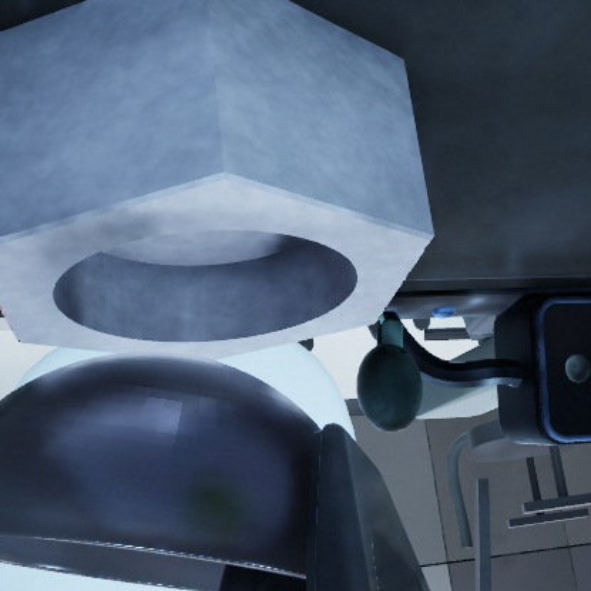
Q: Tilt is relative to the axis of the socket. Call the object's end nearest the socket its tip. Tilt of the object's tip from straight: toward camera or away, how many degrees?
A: Away, 2°

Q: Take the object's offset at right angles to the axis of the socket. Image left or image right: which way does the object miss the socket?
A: Image left

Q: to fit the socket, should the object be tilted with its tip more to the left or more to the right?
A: left

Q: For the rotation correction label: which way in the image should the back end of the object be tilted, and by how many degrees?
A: Right, 14°

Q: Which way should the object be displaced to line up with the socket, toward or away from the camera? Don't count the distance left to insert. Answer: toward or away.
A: away

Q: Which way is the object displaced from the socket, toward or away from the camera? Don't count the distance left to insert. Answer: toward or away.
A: toward

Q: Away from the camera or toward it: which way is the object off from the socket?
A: toward
